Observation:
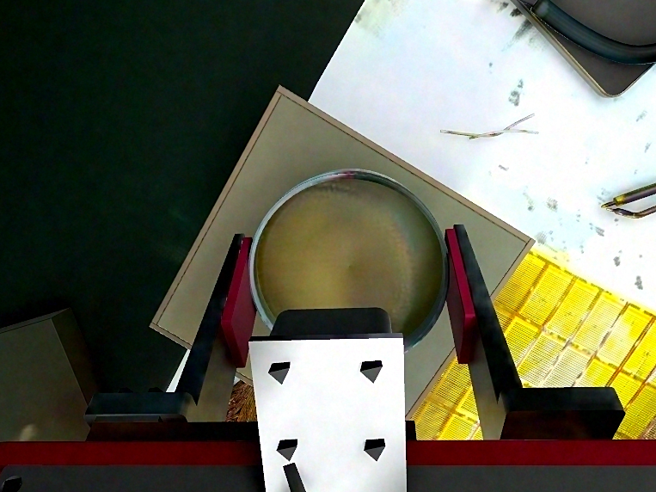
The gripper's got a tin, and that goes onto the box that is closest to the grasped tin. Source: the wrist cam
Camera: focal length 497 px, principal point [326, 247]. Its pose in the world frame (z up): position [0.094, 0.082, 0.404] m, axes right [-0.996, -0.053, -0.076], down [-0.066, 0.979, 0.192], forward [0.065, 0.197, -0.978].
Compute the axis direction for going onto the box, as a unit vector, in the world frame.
[0.00, 0.00, -1.00]
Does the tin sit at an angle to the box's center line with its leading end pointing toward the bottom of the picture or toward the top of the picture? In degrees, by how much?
up, 1 deg
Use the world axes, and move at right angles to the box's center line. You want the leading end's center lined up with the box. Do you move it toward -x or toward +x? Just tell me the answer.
+x
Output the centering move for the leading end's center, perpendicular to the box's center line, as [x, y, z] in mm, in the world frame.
[7.8, 21.9, 0.0]
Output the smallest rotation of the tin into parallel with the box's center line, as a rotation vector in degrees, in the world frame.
[1, 0, 0]
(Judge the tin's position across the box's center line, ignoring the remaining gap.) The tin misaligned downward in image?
No
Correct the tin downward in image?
Yes
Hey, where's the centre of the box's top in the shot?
[333, 285]
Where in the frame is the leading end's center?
[350, 256]
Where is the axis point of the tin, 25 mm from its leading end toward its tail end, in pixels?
[348, 272]
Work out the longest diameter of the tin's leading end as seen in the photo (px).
174 px
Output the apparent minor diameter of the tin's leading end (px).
169 px
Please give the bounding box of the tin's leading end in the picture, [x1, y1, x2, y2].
[264, 168, 438, 338]
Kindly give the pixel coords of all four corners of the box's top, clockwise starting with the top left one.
[278, 83], [538, 240], [380, 462], [147, 326]
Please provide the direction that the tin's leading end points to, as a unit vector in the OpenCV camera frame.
[0.08, -0.21, 0.97]
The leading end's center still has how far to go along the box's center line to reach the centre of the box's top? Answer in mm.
32.8 mm
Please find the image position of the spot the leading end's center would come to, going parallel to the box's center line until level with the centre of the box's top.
[352, 241]
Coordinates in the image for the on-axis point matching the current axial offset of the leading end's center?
[328, 307]
